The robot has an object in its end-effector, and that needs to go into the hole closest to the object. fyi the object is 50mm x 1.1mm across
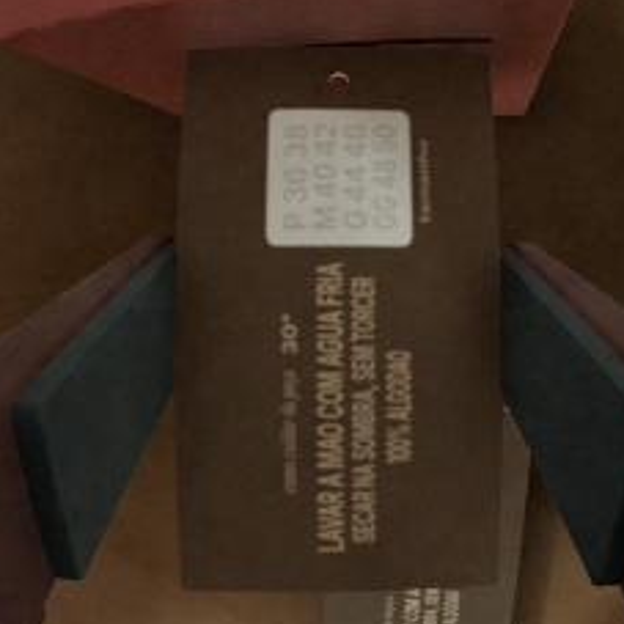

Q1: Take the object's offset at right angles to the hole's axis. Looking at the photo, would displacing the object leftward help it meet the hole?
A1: Yes

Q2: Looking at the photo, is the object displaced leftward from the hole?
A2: No

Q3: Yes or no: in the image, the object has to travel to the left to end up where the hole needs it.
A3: Yes

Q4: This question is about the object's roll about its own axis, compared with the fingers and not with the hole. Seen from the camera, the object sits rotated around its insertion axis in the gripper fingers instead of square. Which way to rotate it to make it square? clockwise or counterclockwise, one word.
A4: counterclockwise

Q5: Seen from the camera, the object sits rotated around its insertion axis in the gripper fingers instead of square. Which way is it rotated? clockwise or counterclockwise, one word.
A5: clockwise

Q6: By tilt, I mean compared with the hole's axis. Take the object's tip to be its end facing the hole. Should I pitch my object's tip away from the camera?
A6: No.

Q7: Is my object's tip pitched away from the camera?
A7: Yes.

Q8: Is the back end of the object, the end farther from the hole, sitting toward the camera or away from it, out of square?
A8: Toward the camera

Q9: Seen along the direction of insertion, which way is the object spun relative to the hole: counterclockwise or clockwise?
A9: It's spun clockwise.

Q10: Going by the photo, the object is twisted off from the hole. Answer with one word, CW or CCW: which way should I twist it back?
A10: CCW
